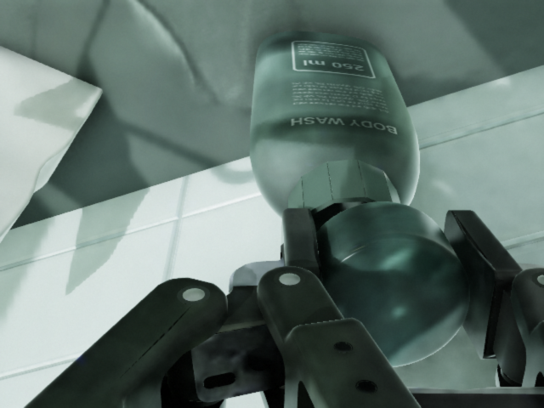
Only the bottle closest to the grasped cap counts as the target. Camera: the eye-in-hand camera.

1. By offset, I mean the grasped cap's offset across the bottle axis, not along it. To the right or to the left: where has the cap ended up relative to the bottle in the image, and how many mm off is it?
To the right, 6.3 mm

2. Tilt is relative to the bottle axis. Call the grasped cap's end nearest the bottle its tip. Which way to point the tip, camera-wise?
Toward the camera.

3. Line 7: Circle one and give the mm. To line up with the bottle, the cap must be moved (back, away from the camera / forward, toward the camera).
Forward, toward the camera, 1.9 mm

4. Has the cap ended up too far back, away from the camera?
Yes

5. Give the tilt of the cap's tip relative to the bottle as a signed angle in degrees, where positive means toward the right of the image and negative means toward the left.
-3°

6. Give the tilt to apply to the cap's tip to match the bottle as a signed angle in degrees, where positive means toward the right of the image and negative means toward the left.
+3°

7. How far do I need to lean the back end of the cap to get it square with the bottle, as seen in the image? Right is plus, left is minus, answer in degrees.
-3°
